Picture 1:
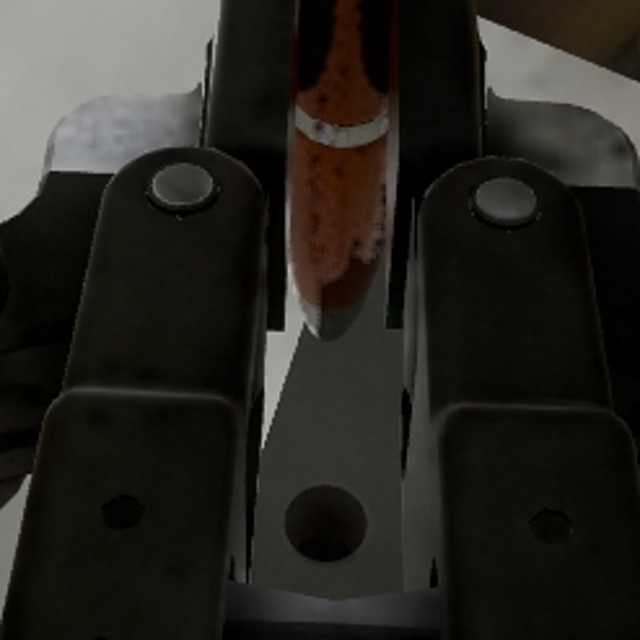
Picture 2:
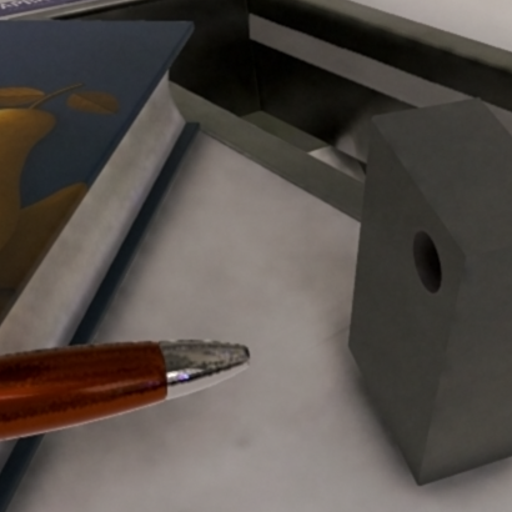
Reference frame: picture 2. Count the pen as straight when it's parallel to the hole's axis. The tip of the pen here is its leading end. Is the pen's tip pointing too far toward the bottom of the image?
Yes

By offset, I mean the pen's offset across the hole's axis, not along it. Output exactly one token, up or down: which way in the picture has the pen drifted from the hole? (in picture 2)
down

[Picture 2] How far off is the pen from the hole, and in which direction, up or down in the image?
9 mm down

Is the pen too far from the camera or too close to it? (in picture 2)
Too far from the camera, by 5 mm.

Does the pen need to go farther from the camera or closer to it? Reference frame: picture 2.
Closer to the camera, by 5 mm.

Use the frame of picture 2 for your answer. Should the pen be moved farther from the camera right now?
No

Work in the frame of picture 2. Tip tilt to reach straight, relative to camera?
4° toward the camera.
